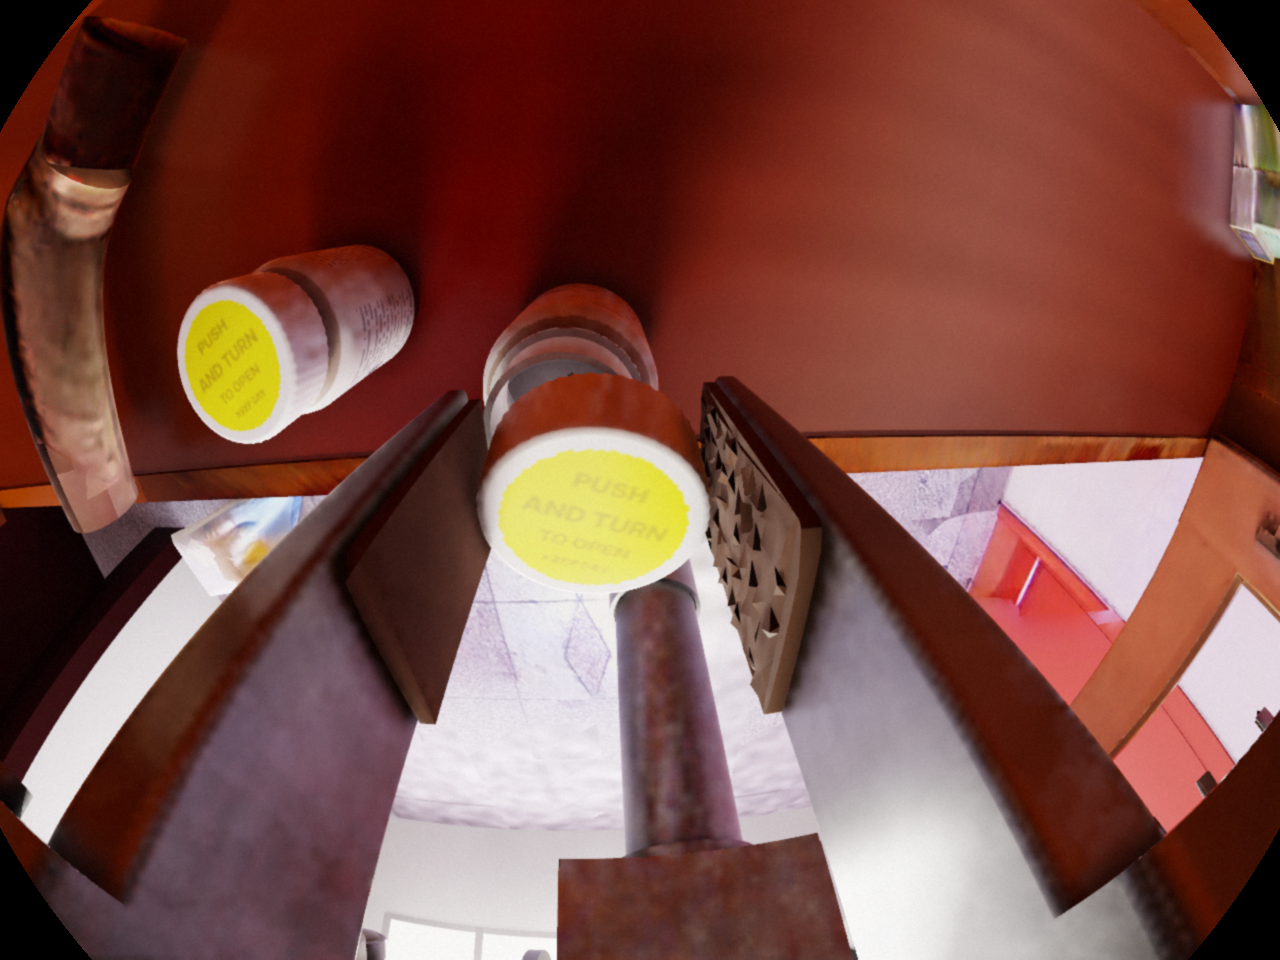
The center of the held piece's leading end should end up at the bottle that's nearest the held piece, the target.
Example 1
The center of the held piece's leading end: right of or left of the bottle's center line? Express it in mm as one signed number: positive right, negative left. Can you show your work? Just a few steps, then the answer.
Leading end at (594, 466), bottle at (561, 429)
Gap along the axis ≈ 9.6 mm
Pushed straight on, it lands at (595, 443)
Its miss has a component of 35.4 px right
Scale that way ≈ 5.16 px/mm
Offset = 35.4 / 5.16 = 6.9 mm
So: 6.9

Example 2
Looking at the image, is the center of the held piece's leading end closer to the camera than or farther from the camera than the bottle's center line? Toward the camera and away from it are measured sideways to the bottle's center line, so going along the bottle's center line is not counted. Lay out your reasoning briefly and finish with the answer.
Leading end at (594, 466), bottle at (561, 429)
Gap along the axis ≈ 9.6 mm
Pushed straight on, it lands at (595, 443)
Its miss has a component of 10.0 px farther from the camera
Scale that way ≈ 4.73 px/mm
Offset = 10.0 / 4.73 = 2.1 mm
So: Farther

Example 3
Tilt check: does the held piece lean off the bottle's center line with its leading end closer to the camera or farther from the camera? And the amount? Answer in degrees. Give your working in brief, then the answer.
Leading end at (594, 466)
10 mm back along its center line: (593, 504)
If it were straight, that would be at (593, 494)
The difference has a component of 10.5 px farther from the camera
At about 5.33 px/mm, that's 10.5 / 5.33 = 2.0 mm
Its rear end leans asin(2.0 / 10) = 12° that way, so its leading end points closer to the camera
So: Closer, 12°

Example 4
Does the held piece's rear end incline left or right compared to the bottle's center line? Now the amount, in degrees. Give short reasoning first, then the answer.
Leading end at (594, 466)
10 mm back along its center line: (593, 504)
If it were straight, that would be at (593, 494)
The difference has a component of 1.8 px right
At about 6.19 px/mm, that's 1.8 / 6.19 = 0.3 mm
Its rear end leans asin(0.3 / 10) = 2° that way, so its leading end points left
So: Right, 2°

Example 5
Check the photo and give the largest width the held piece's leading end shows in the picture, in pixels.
209 px

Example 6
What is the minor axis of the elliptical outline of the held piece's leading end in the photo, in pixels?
165 px

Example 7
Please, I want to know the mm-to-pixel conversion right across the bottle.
5.2
